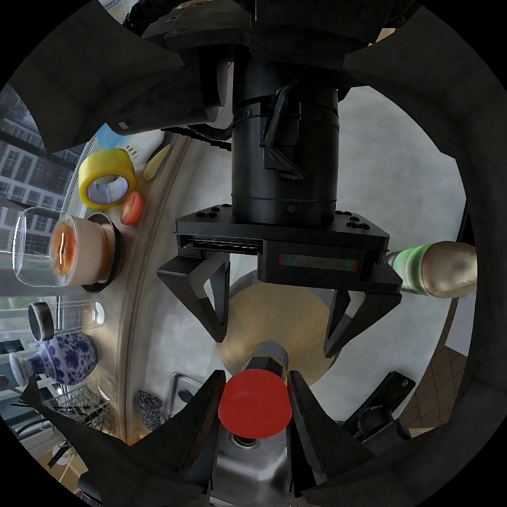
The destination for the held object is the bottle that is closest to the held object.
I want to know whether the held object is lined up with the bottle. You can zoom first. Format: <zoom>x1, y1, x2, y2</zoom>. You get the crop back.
<zoom>210, 340, 310, 440</zoom>
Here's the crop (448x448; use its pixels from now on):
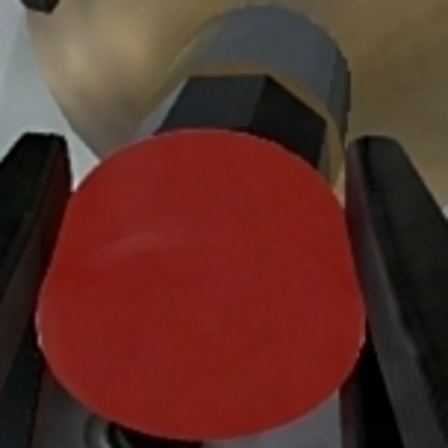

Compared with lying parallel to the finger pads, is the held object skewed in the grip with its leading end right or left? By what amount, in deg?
0°

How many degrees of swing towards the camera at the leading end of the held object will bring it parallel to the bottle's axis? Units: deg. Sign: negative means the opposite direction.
0

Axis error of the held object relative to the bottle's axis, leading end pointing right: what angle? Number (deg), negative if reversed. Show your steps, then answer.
Leading end at (204, 236)
20 mm back along its center line: (199, 349)
If it were straight, that would be at (162, 339)
The difference has a component of 38.6 px right
At about 10.48 px/mm, that's 38.6 / 10.48 = 3.7 mm
Its rear end leans asin(3.7 / 20) = 11° that way, so its leading end points left
Final answer: -11
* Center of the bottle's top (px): (213, 216)
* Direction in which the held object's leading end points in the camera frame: [0.03, 0.03, 1.00]
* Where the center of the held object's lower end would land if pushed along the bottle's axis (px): (212, 216)
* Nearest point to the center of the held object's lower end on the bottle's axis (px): (205, 236)
